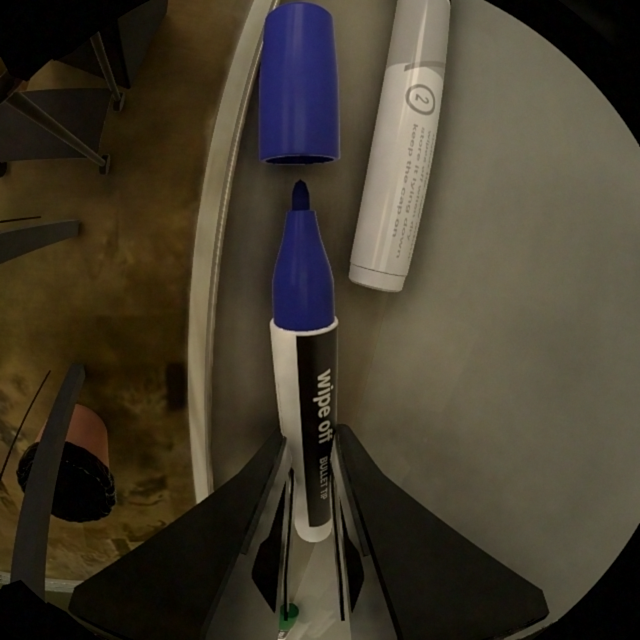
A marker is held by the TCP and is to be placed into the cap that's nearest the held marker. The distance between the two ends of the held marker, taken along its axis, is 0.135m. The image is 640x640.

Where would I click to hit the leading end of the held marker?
x=300, y=179

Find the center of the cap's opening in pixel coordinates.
x=299, y=160

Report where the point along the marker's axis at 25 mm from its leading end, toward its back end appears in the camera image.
x=302, y=283

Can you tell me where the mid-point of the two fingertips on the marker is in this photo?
x=310, y=440

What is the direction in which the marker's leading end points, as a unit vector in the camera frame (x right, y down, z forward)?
[-0.01, -0.93, -0.37]

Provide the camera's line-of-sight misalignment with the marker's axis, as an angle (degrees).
85

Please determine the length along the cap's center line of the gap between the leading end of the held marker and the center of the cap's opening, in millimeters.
4.4

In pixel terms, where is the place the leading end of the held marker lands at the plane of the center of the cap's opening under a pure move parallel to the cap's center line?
x=299, y=160
